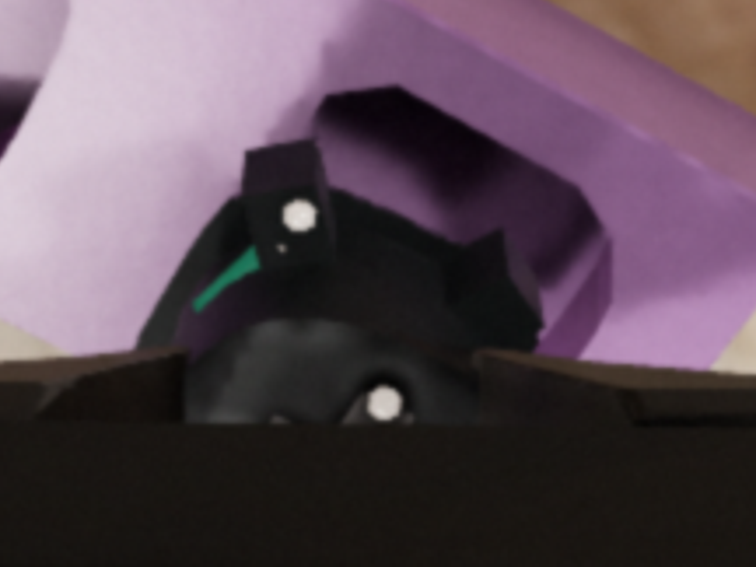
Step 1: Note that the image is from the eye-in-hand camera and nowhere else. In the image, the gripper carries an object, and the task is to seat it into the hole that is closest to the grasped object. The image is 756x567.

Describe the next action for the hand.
Tilt the object's back end 7 degrees left, pivoting on its leading end. Move the object 6.7 mm right and 1.5 mm closer to the camera. Then slide it straight in.
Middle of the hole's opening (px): (416, 288)
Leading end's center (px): (340, 333)
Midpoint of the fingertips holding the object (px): (332, 412)
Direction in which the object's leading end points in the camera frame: [0.00, -0.48, 0.88]
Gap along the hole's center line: 8.7 mm
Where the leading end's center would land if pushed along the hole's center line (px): (350, 287)
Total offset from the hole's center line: 6.9 mm
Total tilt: 8 degrees
